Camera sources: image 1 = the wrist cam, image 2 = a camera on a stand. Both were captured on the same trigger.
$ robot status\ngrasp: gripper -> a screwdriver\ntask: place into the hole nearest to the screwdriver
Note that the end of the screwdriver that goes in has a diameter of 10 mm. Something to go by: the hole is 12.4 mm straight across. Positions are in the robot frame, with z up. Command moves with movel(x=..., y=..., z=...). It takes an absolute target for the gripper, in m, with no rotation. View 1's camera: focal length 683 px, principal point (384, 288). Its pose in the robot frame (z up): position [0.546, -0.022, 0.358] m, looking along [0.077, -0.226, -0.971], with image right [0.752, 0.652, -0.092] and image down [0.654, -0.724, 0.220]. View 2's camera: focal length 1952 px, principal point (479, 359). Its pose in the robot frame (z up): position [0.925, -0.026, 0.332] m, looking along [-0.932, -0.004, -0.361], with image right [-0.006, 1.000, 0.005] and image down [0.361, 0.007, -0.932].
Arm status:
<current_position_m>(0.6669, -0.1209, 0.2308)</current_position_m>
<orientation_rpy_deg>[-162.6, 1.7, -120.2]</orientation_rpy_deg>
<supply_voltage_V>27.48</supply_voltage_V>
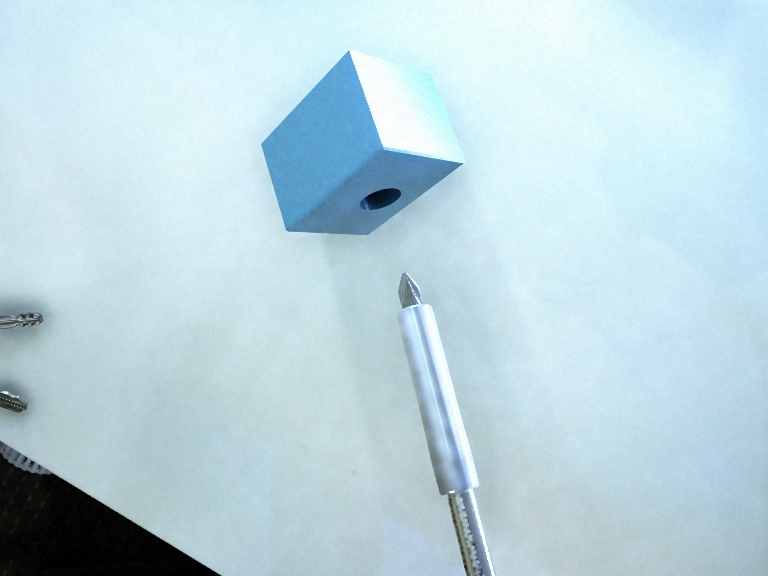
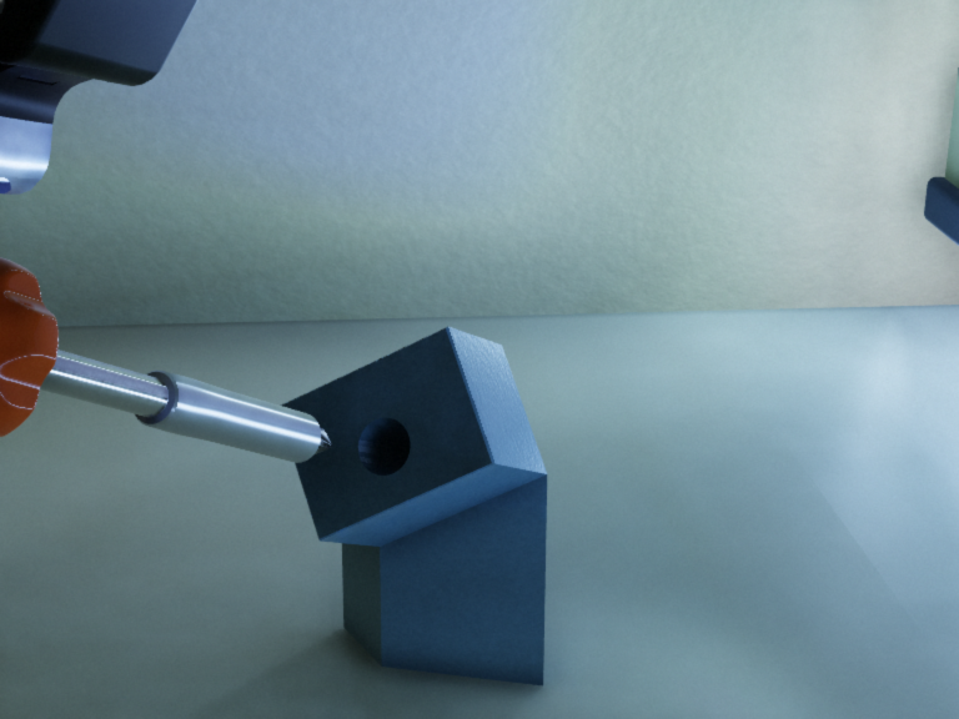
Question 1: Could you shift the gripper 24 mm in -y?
movel(x=0.6669, y=-0.1449, z=0.2308)

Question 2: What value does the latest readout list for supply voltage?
27.48 V

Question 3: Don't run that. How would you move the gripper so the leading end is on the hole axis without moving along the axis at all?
movel(x=0.6664, y=-0.1200, z=0.2326)
